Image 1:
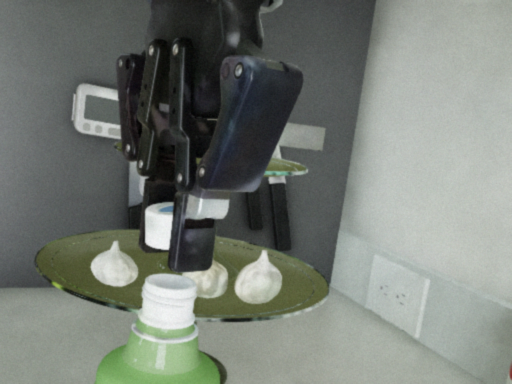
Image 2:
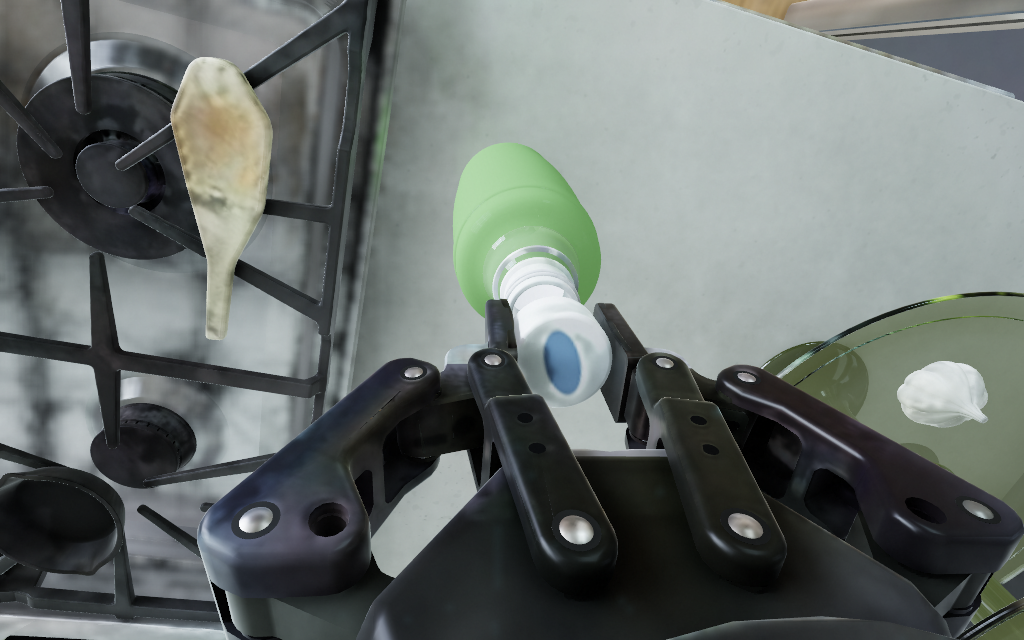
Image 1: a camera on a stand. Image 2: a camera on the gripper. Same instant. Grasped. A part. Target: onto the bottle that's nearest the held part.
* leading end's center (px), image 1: (175, 241)
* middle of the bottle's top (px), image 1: (171, 281)
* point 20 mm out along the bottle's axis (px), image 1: (175, 242)
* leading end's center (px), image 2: (552, 341)
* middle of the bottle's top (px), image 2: (543, 314)
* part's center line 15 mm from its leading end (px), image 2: (561, 360)
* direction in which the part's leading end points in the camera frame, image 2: [-0.10, -0.32, 0.94]
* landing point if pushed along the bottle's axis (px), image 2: (543, 313)
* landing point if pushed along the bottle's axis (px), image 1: (170, 281)
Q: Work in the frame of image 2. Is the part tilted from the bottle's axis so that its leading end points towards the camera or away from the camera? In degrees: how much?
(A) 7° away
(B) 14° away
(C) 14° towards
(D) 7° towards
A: A
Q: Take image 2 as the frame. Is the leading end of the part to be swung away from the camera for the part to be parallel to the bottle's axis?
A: no
